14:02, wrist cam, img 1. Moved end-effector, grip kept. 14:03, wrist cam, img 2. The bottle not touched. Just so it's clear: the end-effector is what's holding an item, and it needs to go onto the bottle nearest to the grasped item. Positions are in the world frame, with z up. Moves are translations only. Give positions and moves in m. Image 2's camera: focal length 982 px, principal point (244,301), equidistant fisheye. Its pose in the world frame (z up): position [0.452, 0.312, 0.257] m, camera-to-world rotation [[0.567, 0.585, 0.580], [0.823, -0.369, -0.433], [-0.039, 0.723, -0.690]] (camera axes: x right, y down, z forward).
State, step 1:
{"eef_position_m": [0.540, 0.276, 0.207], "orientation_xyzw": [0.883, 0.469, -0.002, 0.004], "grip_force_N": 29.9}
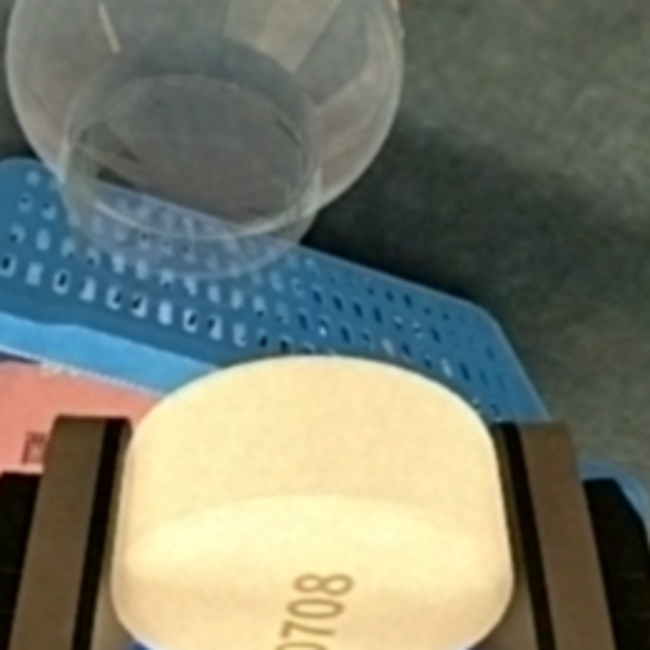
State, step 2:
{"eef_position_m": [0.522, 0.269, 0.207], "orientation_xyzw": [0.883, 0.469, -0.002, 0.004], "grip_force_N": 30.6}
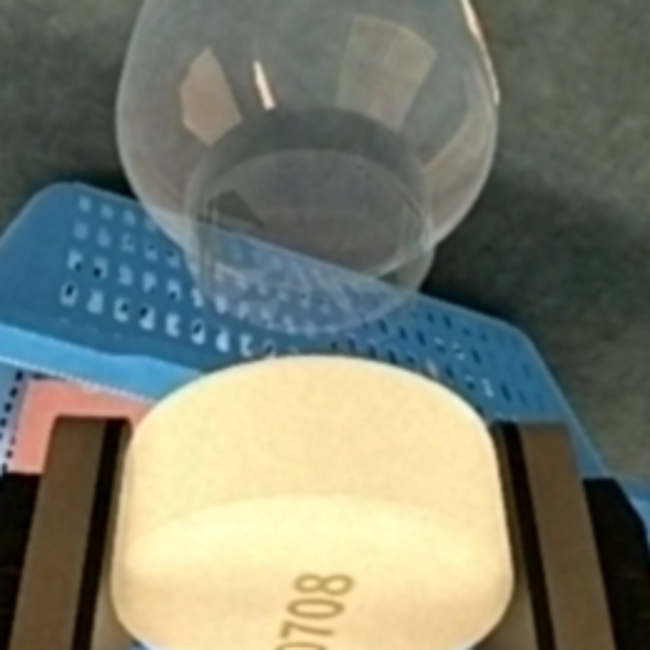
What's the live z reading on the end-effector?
0.207 m

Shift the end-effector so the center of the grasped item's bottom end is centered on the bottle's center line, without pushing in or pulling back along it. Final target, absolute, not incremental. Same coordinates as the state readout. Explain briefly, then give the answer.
Now at [0.522, 0.269, 0.207]
Move by [0.009, -0.005, 0.000]
x: 0.522 + 0.009 = 0.531
y: 0.269 - 0.005 = 0.264
z: 0.207 + 0.000 = 0.207
=> [0.531, 0.264, 0.207]

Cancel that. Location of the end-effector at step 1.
[0.540, 0.276, 0.207]

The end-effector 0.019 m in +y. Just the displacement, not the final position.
[0.000, 0.019, 0.000]
